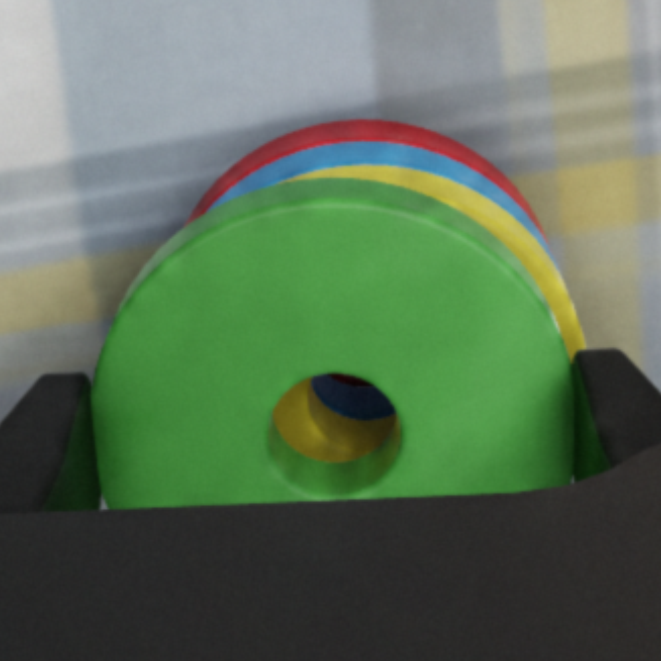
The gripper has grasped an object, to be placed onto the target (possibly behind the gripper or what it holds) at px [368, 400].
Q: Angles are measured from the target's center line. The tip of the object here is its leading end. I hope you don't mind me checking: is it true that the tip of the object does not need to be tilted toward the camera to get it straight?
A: No
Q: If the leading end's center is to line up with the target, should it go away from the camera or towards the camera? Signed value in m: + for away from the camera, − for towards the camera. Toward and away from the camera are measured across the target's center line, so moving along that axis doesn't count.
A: 0.0031
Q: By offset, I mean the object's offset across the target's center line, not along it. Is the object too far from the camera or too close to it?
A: Too close to the camera, by 3.1 mm.
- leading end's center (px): (334, 402)
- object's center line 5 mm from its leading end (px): (334, 424)
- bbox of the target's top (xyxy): [144, 188, 591, 589]
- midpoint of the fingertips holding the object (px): (316, 404)
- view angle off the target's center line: 26°
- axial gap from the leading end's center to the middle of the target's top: 0.0066 m
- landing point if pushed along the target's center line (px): (334, 372)
